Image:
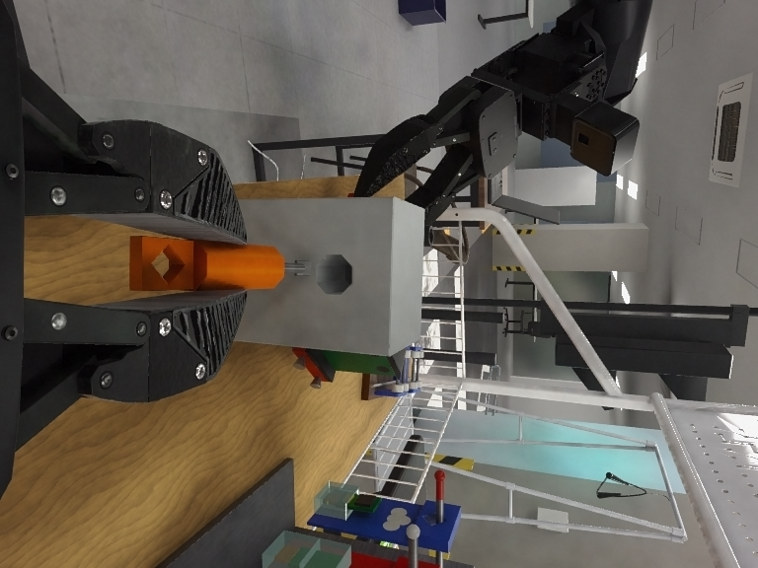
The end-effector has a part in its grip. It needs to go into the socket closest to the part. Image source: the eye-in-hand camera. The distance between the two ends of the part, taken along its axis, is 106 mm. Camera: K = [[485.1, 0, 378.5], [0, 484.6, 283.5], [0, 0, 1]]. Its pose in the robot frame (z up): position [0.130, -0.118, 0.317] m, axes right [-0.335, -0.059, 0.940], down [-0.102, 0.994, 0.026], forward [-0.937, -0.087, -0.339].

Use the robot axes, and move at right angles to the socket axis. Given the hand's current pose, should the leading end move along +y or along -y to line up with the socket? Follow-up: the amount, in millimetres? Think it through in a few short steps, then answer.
Move toward the bottom of the picture ≈ 3.7 mm, along [-0.14, 0.99, 0.05]
Move to the far side ≈ -11.3 mm, along [-0.01, 0.05, -1.00]
y: 3.7 × 0.99 + -11.3 × 0.05 = 3.1 mm
So: +y, 3.1 mm
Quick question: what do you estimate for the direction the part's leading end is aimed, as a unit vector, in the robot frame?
[-0.99, -0.12, 0.07]
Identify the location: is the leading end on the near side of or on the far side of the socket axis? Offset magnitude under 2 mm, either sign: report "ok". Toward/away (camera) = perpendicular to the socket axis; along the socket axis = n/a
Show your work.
Leading end at [309, 268], socket at [333, 274]
Gap along the axis ≈ 5.2 mm
Pushed straight in, it lands at [314, 268]
Its miss has a component of 19.2 px to the far side
Scale that way ≈ 1.69 px/mm
Offset = 19.2 / 1.69 = 11.4 mm
So: Far side
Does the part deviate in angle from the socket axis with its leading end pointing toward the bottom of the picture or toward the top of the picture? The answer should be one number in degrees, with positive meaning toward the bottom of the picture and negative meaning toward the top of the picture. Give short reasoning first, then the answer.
Leading end at [309, 268]
50 mm back along its center line: [247, 266]
If it were straight, that would be at [254, 269]
The difference has a component of 3.5 px toward the top of the picture
At about 2.32 px/mm, that's 3.5 / 2.32 = 1.5 mm
Its back end leans asin(1.5 / 50) = 2° that way, so its leading end points toward the bottom of the picture
So: +2
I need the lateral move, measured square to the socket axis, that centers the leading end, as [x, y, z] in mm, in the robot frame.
[-0.4, 3.0, 11.5]
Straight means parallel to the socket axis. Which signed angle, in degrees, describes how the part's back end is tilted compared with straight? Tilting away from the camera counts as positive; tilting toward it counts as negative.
+4°
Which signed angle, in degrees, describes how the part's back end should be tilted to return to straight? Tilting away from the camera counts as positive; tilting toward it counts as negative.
-4°
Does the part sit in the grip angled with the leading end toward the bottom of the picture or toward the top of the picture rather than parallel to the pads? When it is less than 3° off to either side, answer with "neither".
neither
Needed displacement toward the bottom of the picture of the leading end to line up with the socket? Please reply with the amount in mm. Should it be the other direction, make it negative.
+3.7
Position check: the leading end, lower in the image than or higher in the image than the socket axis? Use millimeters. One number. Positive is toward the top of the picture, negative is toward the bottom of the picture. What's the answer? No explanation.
+3.7
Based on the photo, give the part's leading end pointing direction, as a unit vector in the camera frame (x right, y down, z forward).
[0.41, -0.01, 0.91]
